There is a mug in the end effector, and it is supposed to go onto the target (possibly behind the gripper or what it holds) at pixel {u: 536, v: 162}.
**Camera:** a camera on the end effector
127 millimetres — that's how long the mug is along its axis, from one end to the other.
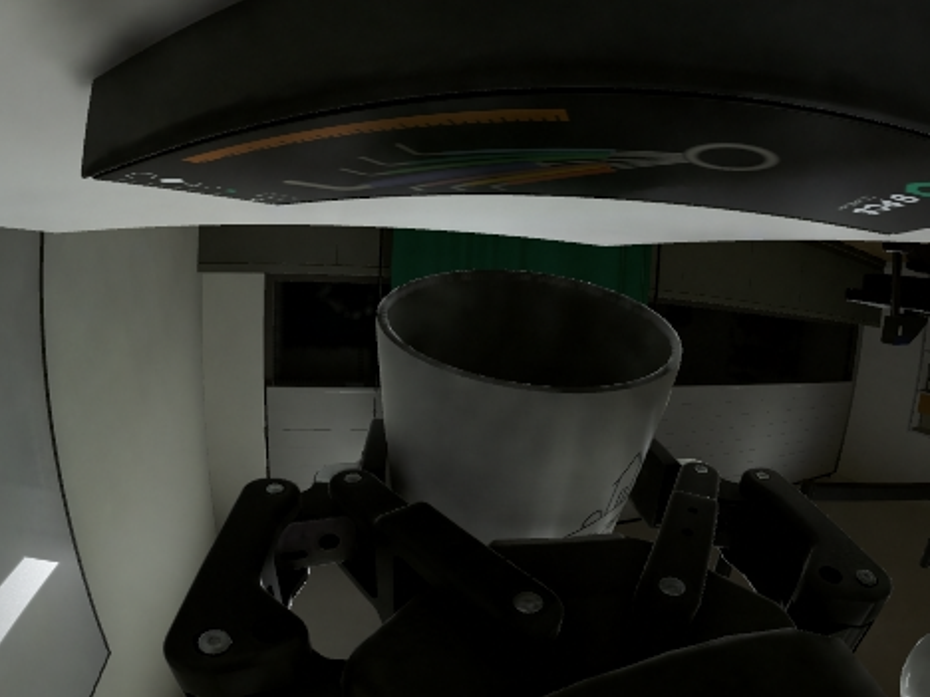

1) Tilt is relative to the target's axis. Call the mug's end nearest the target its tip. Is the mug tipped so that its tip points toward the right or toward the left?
Its tip points toward the right.

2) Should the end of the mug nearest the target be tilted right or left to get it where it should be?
left

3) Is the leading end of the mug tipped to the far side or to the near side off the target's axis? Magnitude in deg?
near side, 17 deg

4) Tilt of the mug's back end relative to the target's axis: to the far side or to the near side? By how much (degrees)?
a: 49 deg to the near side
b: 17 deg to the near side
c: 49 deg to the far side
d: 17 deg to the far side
d

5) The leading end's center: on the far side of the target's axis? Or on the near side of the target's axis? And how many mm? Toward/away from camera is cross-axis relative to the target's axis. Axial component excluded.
far side, 15.0 mm
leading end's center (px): [532, 312]
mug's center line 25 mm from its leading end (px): [521, 391]
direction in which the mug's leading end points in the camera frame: [0.02, -0.89, -0.46]
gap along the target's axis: 37.9 mm
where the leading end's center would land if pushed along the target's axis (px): [538, 175]
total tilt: 17 deg
